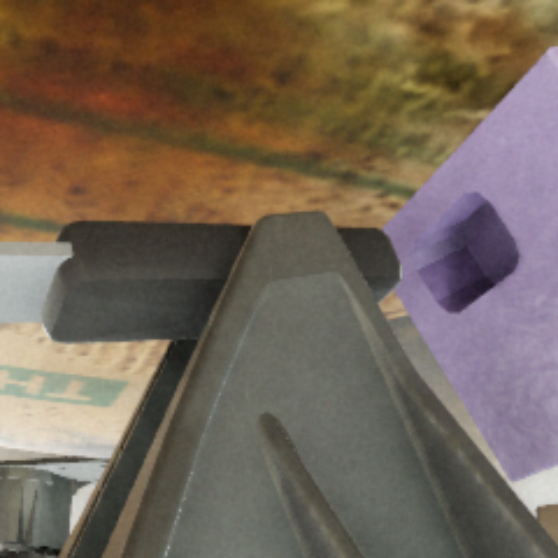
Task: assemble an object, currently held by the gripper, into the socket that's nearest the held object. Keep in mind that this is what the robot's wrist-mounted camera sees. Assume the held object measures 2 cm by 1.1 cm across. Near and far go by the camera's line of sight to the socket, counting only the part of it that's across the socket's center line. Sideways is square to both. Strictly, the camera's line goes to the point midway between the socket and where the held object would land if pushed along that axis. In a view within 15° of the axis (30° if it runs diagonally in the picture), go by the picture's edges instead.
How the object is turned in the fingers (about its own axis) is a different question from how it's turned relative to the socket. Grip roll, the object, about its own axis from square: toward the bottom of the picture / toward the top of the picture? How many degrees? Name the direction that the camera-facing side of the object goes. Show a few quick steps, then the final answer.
Across its leading end, its midline runs from (365, 256) to (384, 304)
Square in the fingers, that would run from (366, 254) to (382, 305)
So it's rolled about 6° toward the top of the picture
=> 6° up
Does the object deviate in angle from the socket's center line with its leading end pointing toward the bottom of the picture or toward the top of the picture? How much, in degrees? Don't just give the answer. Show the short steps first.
Leading end at (374, 279)
50 mm back along its center line: (88, 285)
If it were straight, that would be at (110, 392)
The difference has a component of 107.0 px toward the top of the picture
At about 7.18 px/mm, that's 107.0 / 7.18 = 14.9 mm
Its back end leans asin(14.9 / 50) = 17° that way, so its leading end points toward the bottom of the picture
=> 17° down
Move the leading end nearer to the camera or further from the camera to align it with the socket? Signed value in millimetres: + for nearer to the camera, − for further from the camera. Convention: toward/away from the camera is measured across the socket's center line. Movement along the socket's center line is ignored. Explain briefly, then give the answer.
Leading end at (374, 279), socket at (461, 255)
Gap along the axis ≈ 12.6 mm
Pushed straight in, it lands at (424, 257)
Its miss has a component of 35.0 px further from the camera
Scale that way ≈ 3.81 px/mm
Offset = 35.0 / 3.81 = 9.2 mm
=> +9.2
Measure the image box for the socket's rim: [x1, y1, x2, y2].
[413, 192, 517, 312]
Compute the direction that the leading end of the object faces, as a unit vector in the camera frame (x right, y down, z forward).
[0.84, 0.04, 0.55]
